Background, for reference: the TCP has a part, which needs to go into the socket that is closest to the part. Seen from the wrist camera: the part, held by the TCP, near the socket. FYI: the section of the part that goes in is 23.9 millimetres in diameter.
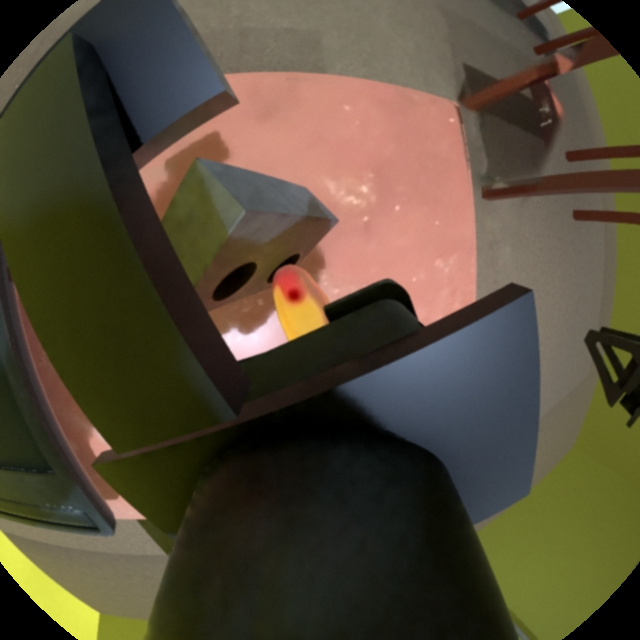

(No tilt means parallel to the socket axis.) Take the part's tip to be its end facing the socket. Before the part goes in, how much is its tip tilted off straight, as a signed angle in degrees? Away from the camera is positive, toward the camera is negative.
+9°

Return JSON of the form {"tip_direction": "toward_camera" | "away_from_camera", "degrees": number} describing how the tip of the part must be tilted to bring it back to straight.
{"tip_direction": "toward_camera", "degrees": 9}

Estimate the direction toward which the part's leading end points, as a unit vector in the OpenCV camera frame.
[-0.43, -0.88, 0.18]

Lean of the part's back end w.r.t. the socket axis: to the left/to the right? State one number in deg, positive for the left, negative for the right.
15

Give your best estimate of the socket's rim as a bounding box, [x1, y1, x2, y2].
[266, 253, 300, 283]

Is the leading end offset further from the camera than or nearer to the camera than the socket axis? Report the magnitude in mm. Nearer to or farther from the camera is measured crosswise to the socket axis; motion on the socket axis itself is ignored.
Can't tell exactly from this view: somewhere between 10 mm nearer and 0 mm. I'd look again from closer, or from another side.

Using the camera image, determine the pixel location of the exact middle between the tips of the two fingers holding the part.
(320, 341)

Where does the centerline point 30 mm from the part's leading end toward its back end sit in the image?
(307, 316)

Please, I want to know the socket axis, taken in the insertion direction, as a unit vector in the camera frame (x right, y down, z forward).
[-0.66, -0.75, 0.03]

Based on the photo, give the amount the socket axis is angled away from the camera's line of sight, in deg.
75°

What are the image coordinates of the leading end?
(283, 268)

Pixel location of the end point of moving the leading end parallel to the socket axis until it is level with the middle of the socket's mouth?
(282, 267)

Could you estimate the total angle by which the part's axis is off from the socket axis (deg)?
17°
